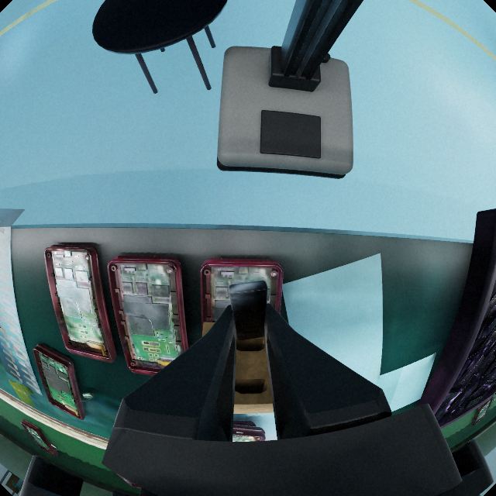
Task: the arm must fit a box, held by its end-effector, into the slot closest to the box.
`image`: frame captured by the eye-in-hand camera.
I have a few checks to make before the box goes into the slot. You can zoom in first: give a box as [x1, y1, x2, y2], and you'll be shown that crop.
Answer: [190, 270, 290, 370]
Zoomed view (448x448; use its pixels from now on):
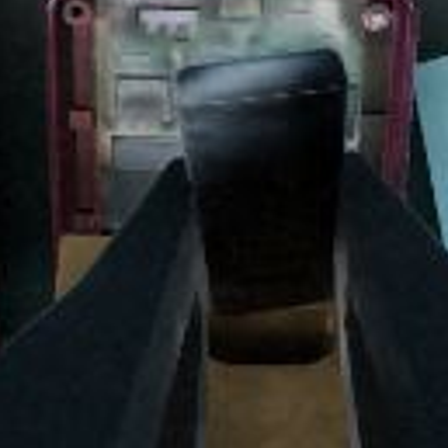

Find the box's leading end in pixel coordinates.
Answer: [272, 296]

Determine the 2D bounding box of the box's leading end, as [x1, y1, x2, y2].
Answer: [206, 268, 338, 324]

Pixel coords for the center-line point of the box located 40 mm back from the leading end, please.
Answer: [262, 111]

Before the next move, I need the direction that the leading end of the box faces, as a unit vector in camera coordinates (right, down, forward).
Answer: [0.03, 0.74, 0.68]

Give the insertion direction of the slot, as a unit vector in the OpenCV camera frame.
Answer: [-0.04, 0.75, 0.66]

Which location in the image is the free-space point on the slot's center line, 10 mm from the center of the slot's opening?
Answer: [270, 304]

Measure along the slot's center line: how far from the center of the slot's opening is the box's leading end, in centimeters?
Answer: 1.3 cm

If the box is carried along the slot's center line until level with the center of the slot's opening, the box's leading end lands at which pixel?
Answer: [267, 339]

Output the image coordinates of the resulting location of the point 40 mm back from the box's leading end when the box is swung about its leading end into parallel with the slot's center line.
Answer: [291, 105]

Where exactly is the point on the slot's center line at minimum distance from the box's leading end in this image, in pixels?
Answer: [271, 293]

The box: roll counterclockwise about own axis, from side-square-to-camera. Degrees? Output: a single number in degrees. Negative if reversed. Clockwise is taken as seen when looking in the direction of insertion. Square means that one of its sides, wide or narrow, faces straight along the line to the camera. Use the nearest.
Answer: 6.2

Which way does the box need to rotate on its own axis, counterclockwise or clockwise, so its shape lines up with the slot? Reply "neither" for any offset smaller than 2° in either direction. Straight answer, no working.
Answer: clockwise

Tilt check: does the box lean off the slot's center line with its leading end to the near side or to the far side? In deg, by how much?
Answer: far side, 1.4°

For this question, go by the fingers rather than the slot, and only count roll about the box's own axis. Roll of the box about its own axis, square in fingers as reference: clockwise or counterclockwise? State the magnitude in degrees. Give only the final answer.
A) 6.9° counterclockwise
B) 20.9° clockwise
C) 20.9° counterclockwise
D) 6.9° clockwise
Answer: A

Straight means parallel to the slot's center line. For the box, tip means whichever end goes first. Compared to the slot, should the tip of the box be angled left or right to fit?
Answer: Left.
